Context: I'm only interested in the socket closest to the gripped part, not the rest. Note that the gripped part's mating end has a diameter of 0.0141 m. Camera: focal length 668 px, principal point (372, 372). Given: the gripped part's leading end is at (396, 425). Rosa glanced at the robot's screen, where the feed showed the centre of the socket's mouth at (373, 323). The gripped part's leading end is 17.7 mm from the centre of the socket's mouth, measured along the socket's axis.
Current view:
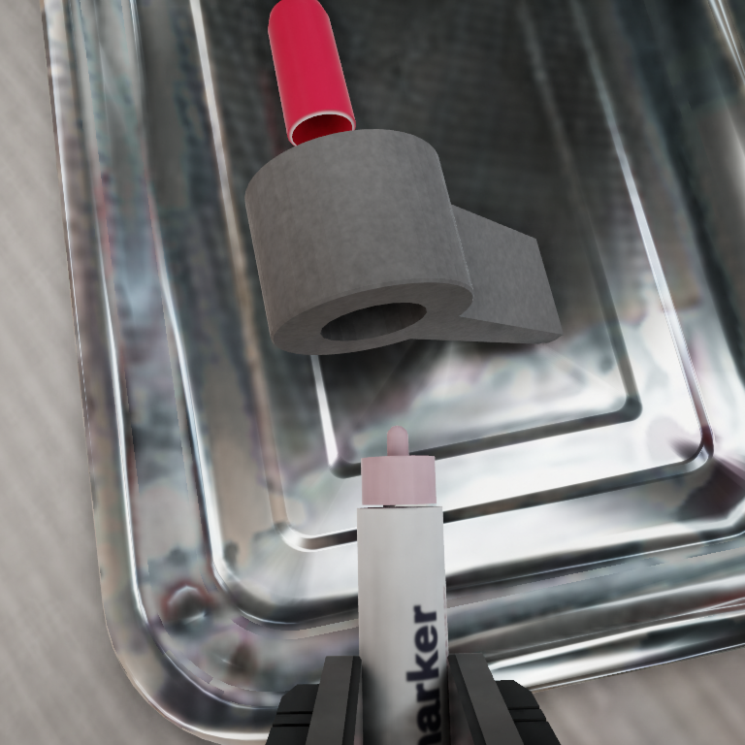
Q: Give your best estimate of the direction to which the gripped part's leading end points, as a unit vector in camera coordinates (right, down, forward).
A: [-0.02, -0.98, 0.18]
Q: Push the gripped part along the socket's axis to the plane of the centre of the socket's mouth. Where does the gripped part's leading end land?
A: (377, 339)
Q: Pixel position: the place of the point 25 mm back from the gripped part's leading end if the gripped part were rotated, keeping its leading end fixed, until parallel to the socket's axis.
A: (426, 555)
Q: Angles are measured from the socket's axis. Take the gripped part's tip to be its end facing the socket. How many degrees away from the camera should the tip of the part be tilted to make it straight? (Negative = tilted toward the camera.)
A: 2°
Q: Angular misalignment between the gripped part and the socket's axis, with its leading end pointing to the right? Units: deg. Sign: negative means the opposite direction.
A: +11
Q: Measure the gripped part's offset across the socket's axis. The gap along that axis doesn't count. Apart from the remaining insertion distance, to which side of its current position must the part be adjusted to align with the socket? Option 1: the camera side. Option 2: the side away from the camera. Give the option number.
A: 1
